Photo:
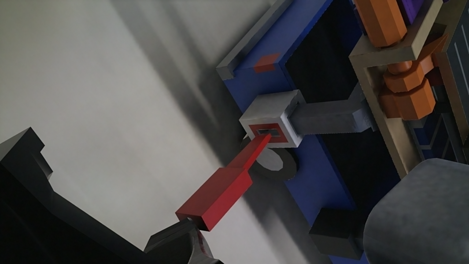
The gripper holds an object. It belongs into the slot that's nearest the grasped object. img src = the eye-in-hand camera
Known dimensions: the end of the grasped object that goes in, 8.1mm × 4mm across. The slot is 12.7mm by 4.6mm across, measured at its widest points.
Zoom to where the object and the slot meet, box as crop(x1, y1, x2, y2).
crop(220, 100, 320, 200)
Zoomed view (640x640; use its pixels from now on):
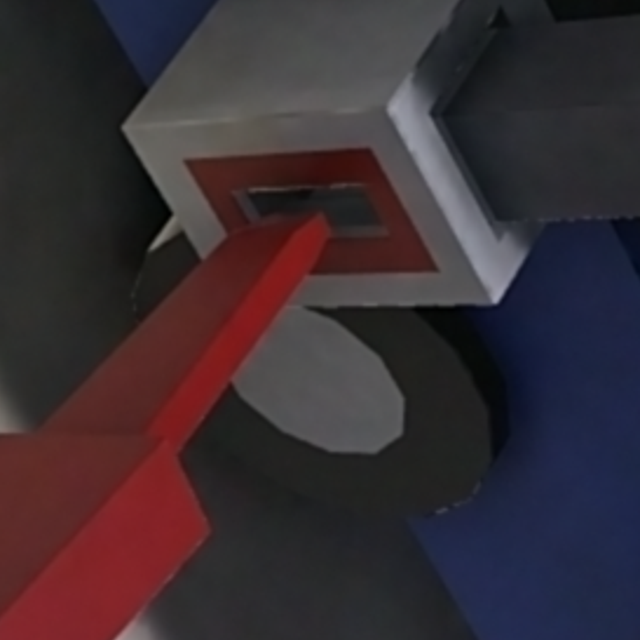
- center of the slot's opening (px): (309, 214)
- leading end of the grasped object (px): (300, 220)
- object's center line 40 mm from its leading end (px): (35, 501)
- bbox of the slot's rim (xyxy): [237, 189, 383, 238]
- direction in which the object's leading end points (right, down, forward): [0.56, -0.54, 0.63]
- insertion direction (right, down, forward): [0.51, -0.65, 0.57]
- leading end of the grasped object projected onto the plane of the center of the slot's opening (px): (307, 211)
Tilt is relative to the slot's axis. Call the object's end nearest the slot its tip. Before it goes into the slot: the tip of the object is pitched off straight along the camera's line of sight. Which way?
Away from the lens
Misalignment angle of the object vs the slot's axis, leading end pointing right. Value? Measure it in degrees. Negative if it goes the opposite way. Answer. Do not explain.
5.9
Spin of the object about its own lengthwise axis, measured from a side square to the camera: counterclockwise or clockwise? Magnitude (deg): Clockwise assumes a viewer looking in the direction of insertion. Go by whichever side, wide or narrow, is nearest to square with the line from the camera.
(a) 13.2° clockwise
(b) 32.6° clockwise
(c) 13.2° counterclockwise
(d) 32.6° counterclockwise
b
